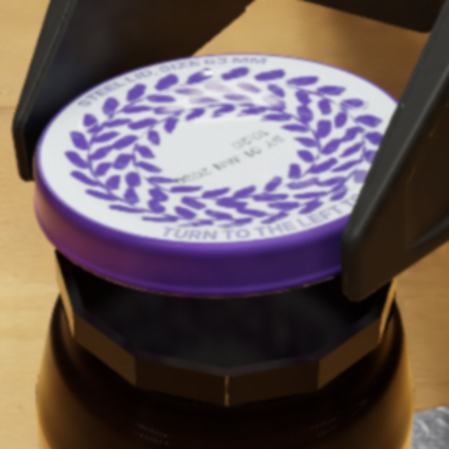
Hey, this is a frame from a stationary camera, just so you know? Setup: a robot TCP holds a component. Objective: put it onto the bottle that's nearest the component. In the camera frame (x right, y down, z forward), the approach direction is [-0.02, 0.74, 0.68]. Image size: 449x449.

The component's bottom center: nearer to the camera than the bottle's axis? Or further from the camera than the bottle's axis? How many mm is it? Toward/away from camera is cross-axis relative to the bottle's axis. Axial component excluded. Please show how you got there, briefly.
Bottom at (229, 188), bottle at (227, 253)
Gap along the axis ≈ 14.9 mm
Pushed straight on, it lands at (227, 253)
Its miss has a component of 0.3 px further from the camera
Scale that way ≈ 3.8 px/mm
Offset = 0.3 / 3.8 = 0.1 mm
Answer: further, 0.1 mm
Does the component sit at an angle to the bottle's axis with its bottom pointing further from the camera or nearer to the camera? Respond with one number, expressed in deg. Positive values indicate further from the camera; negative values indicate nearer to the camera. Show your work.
Bottom at (229, 188)
10 mm back along its center line: (226, 137)
If it were straight, that would be at (230, 142)
The difference has a component of 5.6 px further from the camera
At about 3.73 px/mm, that's 5.6 / 3.73 = 1.5 mm
Its back end leans asin(1.5 / 10) = 9° that way, so its bottom points nearer to the camera
Answer: -9
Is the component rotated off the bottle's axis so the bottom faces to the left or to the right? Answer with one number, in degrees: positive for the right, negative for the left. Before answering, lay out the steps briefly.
Bottom at (229, 188)
10 mm back along its center line: (226, 137)
If it were straight, that would be at (230, 142)
The difference has a component of 4.3 px to the left
At about 5.96 px/mm, that's 4.3 / 5.96 = 0.7 mm
Its back end leans asin(0.7 / 10) = 4° that way, so its bottom points to the right
Answer: 4
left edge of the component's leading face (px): (34, 195)
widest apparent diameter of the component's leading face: 392 px
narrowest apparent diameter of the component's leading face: 203 px
